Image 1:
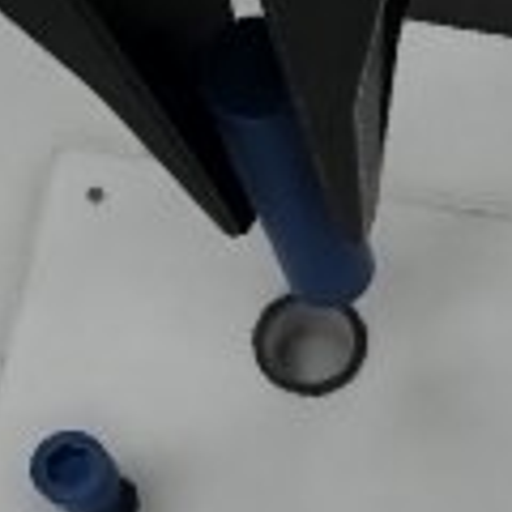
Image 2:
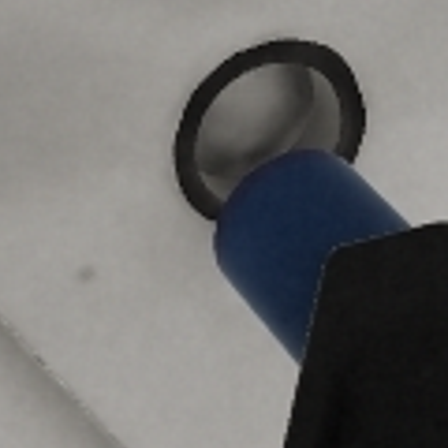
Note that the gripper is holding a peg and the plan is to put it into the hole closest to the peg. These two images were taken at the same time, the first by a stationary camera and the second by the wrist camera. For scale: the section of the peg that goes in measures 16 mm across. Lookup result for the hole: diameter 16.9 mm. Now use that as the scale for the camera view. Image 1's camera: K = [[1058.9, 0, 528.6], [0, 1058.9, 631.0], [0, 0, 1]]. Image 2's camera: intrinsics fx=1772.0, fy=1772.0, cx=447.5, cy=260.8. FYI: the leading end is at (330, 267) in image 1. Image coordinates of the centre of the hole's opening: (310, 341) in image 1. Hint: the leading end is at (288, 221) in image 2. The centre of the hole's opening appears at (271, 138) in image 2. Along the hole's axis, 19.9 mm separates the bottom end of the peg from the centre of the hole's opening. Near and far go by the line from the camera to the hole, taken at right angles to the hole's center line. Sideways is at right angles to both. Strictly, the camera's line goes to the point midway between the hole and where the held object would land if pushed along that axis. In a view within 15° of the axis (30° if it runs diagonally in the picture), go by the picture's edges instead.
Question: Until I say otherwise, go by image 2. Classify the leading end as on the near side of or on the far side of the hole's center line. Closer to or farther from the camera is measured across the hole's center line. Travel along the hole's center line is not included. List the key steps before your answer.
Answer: Image 2: leading end at (288, 221), hole at (271, 138)
Image 1: leading end at (330, 267), hole at (310, 341)
Let g be the gap along the axis, d the offset away from image 2's camera, and s the offset to the right in image 2
s ≈ -4.5 mm
In image 2 it looks 6.8 mm out along the axis: 0.58 g + 0.82 d + 0.02 s = 6.8
In image 1 it looks 6.7 mm across the axis (right is positive): -0.95 d - 0.3 s = 6.7
Solving: g = 19.8 mm, d = -5.6 mm
Answer: near side
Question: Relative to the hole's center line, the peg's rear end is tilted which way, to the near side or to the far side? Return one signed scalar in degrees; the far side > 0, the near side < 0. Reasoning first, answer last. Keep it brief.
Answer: If it were straight, the peg would be seen about 37° from end-on
It's seen about 42° from end-on
Its rear end leans 42 - 37 = 5° to the far side, so its leading end points to the near side
Answer: 5
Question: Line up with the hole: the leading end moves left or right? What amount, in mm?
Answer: right, 4.5 mm
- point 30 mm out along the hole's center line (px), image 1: (287, 258)
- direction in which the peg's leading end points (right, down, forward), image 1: [-0.01, 0.18, 0.98]
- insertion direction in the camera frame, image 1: [-0.08, 0.19, 0.98]
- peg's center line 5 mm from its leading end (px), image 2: (312, 247)
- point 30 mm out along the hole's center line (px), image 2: (400, 273)
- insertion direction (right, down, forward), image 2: [-0.47, -0.47, 0.74]
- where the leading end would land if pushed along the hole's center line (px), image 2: (209, 134)
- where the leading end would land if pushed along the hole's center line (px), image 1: (340, 321)
